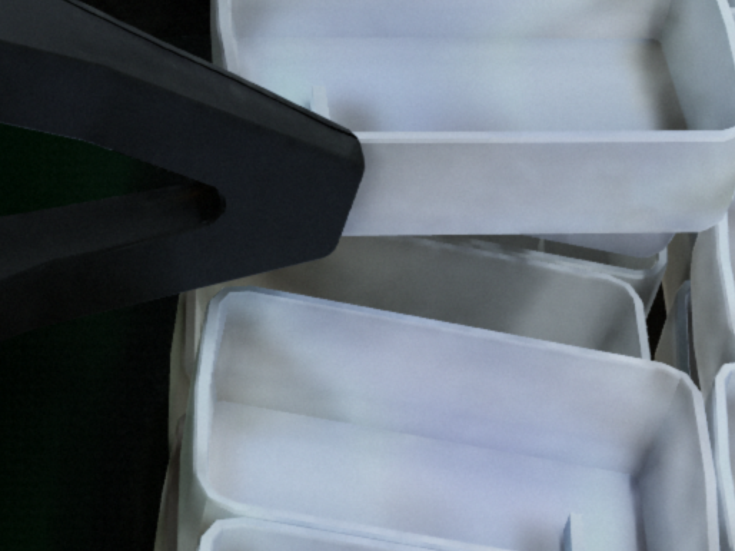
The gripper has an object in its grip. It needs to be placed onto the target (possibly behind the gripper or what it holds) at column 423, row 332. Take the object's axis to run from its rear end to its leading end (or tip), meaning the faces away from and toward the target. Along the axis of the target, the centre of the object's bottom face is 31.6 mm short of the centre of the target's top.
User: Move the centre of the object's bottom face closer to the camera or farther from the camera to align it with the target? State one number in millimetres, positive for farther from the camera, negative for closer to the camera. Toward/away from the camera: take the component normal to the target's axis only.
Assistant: +4.2
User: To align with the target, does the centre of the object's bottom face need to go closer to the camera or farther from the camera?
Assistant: Farther
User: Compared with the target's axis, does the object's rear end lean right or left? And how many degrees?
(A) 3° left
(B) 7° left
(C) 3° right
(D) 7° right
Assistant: B
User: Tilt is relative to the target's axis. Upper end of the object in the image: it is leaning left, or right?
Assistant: left
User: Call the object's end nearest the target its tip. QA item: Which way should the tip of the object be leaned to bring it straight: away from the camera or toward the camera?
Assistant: The tip should be leaned 7° toward the camera.
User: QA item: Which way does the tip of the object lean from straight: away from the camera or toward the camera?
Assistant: The tip leans 7° away from the camera.
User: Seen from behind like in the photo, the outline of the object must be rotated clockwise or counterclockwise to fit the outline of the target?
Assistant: clockwise
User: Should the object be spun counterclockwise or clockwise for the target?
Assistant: Clockwise
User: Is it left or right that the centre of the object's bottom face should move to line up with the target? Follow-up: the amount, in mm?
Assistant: 1.8 mm right
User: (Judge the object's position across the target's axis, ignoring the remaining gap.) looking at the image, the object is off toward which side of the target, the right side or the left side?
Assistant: the left side
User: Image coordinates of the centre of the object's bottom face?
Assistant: (465, 143)
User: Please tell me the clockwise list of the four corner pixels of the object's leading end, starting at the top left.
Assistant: (218, 49), (668, 49), (719, 240), (242, 245)
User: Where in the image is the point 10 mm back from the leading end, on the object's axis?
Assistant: (474, 77)
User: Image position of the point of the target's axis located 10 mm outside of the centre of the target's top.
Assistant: (442, 270)
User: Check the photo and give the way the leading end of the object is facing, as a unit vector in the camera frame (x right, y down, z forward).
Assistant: [-0.12, 0.70, 0.70]
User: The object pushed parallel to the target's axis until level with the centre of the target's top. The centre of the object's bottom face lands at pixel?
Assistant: (402, 348)
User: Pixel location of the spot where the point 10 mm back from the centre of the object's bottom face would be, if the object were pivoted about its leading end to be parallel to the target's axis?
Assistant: (486, 74)
